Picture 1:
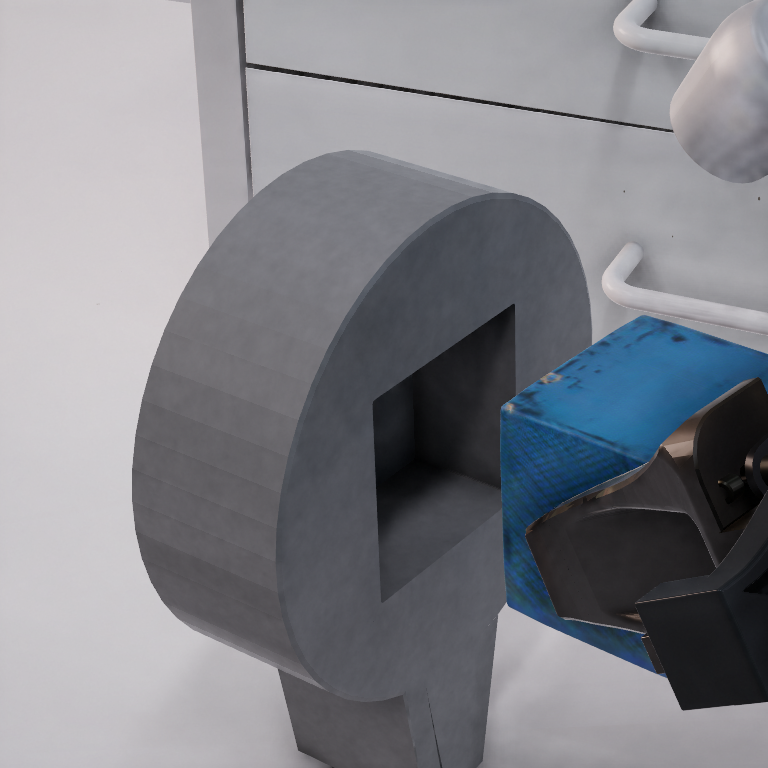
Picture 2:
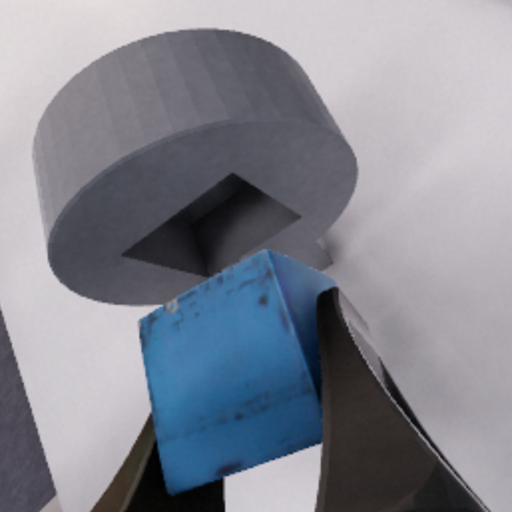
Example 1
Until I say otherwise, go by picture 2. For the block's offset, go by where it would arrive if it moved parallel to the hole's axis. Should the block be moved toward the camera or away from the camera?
away from the camera
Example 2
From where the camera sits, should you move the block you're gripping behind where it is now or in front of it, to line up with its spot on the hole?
Behind
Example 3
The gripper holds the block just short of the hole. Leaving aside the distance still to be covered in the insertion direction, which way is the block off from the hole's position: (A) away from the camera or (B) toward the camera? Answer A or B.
B
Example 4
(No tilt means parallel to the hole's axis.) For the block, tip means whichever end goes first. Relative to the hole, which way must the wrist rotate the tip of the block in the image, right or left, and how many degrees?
Left, 4 degrees
